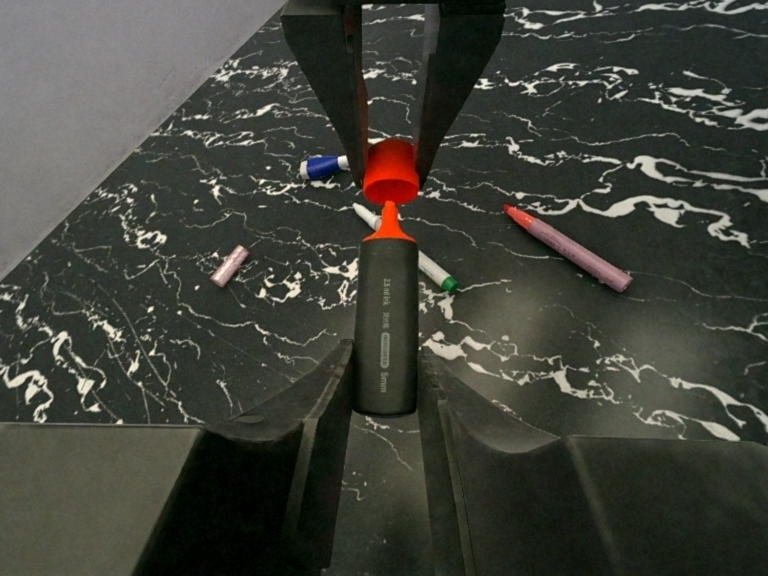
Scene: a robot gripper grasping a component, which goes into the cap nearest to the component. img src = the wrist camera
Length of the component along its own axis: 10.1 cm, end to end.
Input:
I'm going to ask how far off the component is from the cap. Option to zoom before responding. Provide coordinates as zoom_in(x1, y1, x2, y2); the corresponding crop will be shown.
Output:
zoom_in(350, 150, 450, 250)
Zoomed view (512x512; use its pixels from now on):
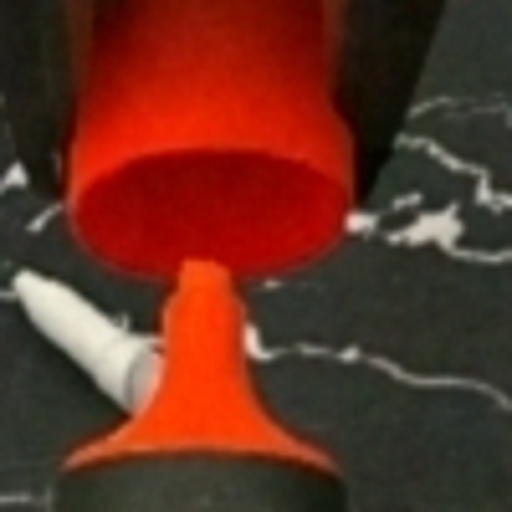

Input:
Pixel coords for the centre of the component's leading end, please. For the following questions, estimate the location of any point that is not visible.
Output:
(206, 259)

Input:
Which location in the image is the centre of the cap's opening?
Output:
(210, 216)

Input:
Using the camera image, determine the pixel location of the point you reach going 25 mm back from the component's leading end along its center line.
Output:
(199, 478)

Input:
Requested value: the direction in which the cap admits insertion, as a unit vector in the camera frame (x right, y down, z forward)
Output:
[0.01, -0.83, 0.55]

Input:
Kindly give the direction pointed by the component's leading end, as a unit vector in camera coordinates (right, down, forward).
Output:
[0.03, -0.90, 0.44]

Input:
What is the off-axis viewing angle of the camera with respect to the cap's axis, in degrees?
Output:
42°

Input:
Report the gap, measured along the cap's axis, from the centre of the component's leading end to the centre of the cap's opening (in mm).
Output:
1.0 mm

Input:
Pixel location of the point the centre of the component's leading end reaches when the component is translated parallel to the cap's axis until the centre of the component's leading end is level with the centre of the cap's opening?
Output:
(206, 252)

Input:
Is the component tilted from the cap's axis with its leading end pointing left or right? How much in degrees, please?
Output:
right, 1°

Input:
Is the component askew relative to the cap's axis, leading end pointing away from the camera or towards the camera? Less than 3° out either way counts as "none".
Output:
towards

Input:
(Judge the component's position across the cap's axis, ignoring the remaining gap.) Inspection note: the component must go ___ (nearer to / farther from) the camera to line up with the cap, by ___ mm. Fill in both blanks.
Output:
Nearer to, 4.5 mm

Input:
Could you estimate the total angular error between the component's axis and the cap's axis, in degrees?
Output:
7°
